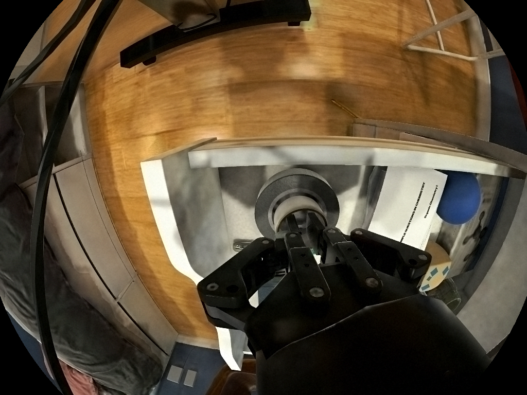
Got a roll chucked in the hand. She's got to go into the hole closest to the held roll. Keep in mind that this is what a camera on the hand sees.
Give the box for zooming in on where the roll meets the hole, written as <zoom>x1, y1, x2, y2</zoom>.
<zoom>250, 180, 350, 280</zoom>
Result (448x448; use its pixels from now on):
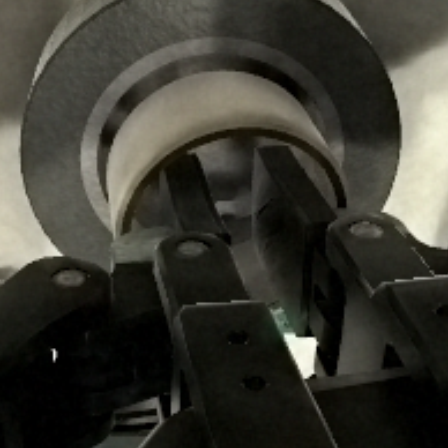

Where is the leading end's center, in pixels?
(214, 171)

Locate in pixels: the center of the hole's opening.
(213, 162)

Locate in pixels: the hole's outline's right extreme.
(327, 143)

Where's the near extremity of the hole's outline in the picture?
(196, 55)

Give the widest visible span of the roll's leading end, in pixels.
216 px

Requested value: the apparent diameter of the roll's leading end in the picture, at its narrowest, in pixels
185 px

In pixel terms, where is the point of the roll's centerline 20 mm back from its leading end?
(233, 223)

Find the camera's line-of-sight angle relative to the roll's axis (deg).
31 degrees

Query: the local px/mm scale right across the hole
4.8

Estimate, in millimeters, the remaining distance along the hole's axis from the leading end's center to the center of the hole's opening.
3 mm

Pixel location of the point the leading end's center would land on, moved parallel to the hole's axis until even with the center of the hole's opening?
(213, 165)

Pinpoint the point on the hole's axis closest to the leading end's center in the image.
(214, 168)

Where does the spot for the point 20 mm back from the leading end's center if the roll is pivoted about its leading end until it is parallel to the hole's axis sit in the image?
(222, 224)

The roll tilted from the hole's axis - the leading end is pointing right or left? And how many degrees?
left, 6 degrees

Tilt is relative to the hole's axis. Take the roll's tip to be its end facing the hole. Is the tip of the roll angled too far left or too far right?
Too far left
